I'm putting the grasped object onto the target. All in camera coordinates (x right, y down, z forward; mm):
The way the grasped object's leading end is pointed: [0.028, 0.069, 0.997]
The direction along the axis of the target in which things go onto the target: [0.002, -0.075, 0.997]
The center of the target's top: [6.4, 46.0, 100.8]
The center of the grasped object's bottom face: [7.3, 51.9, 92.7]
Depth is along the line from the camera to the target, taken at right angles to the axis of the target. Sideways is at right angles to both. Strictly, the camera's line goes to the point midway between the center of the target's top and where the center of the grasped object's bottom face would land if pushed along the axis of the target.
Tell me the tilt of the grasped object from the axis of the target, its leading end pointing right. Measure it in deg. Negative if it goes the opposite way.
1
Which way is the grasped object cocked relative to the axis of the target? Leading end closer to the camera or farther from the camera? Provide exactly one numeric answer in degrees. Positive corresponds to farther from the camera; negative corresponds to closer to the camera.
8
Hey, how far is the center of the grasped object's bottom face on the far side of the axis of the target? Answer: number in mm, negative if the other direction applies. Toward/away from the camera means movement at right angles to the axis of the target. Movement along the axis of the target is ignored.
5.4
